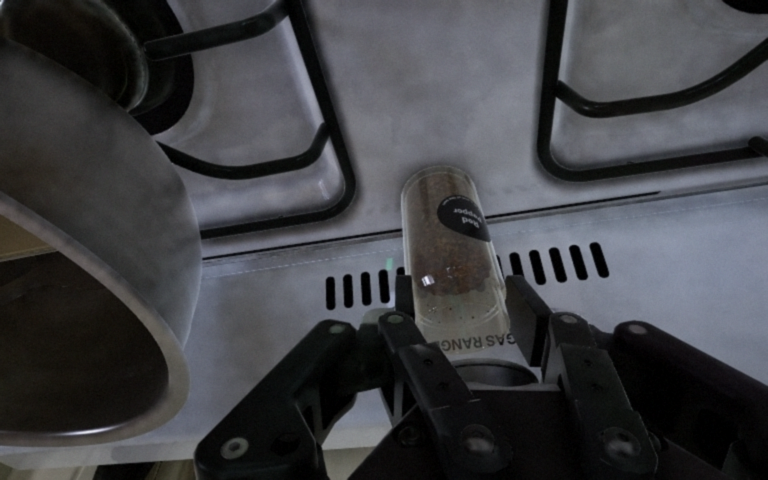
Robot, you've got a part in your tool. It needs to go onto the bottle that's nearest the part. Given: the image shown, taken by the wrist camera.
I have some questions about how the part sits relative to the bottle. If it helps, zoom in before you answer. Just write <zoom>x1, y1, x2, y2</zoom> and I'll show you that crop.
<zoom>390, 280, 580, 470</zoom>
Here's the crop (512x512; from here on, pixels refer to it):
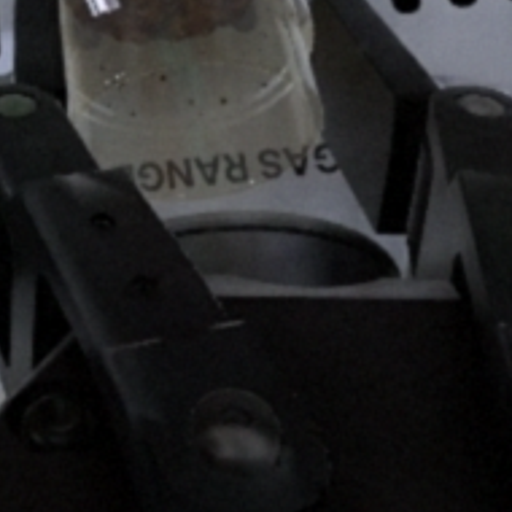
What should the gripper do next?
It's lined up and straight, so guide it straight on.
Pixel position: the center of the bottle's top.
(192, 136)
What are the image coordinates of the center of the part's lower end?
(221, 295)
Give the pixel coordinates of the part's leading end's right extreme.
(400, 280)
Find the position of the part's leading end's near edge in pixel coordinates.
(205, 209)
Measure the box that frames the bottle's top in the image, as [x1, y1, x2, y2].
[64, 57, 324, 202]
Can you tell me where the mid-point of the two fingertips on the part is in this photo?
(179, 38)
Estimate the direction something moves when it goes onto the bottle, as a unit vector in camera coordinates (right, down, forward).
[0.00, -0.68, 0.73]
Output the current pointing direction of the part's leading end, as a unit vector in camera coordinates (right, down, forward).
[0.02, -0.69, 0.73]
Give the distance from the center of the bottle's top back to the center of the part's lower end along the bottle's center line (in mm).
24.8 mm
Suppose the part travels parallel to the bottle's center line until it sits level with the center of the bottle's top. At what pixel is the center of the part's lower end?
(193, 136)
